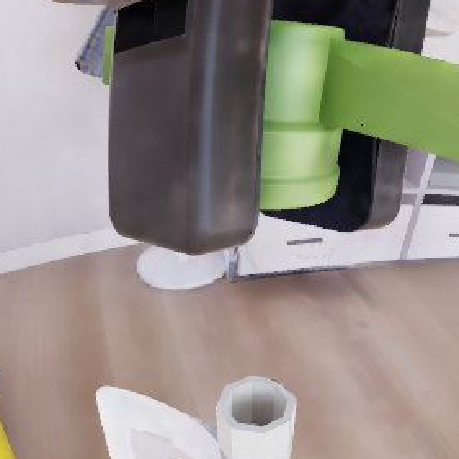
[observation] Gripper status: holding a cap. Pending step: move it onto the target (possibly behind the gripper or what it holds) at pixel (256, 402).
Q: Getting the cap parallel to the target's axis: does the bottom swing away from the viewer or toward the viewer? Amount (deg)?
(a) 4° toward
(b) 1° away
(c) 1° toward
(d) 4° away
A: d
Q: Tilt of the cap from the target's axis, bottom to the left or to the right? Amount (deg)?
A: 1° right
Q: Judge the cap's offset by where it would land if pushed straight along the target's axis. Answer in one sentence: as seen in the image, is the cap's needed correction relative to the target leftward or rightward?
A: Its needed correction is rightward.
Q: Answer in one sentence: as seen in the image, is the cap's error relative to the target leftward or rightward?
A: Its error is leftward.
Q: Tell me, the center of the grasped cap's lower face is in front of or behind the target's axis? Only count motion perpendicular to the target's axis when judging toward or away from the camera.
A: behind
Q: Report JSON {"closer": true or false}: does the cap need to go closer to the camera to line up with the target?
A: {"closer": true}
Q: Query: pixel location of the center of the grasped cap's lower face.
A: [260, 185]
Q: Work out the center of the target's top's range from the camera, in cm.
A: 8.3 cm
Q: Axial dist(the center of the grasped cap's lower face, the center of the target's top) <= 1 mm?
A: no
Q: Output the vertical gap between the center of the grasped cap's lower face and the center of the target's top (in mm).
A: 33.4
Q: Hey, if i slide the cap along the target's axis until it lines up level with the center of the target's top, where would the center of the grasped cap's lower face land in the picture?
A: [246, 389]
